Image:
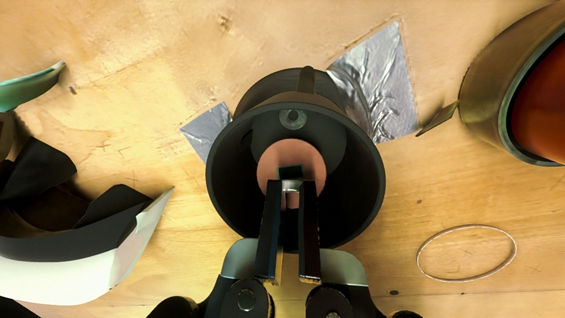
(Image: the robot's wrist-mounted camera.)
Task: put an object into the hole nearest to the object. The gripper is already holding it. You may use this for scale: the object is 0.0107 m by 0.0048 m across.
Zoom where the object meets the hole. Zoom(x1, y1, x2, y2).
zoom(240, 120, 340, 220)
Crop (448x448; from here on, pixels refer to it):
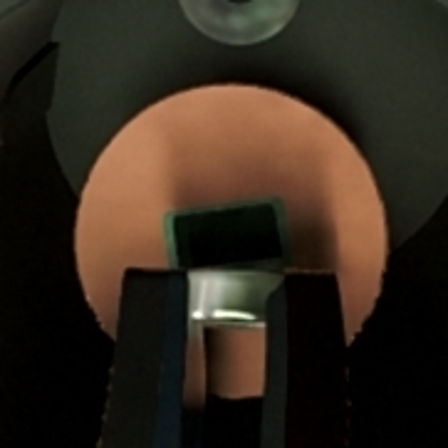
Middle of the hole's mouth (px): [226, 239]
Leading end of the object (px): [244, 310]
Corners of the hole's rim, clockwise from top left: [170, 216], [274, 201], [283, 262], [179, 276]
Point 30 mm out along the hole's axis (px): [194, 252]
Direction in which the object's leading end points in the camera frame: [0.10, 0.22, 0.97]

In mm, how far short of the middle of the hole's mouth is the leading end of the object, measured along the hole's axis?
Hard to tell when looking along the axis: about 0 to 8 mm. A side view would help.
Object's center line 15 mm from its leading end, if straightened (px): [232, 329]
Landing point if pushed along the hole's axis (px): [247, 304]

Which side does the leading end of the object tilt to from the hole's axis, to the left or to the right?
Left

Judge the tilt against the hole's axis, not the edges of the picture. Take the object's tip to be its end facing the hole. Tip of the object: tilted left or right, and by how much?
Left by 2.6°

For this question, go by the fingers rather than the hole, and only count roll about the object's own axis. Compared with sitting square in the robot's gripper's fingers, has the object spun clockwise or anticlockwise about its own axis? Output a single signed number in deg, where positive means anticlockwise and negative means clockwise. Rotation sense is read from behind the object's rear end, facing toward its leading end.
-2.5

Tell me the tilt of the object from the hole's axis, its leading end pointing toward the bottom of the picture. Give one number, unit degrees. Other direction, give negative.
10.8

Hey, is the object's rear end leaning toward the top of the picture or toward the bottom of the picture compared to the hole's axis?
Up

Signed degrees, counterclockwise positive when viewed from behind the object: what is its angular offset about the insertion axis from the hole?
-9.8

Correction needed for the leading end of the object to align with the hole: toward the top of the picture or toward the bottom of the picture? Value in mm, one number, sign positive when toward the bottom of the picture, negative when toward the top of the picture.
-8.6

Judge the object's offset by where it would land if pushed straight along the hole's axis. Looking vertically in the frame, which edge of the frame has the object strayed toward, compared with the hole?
The bottom edge
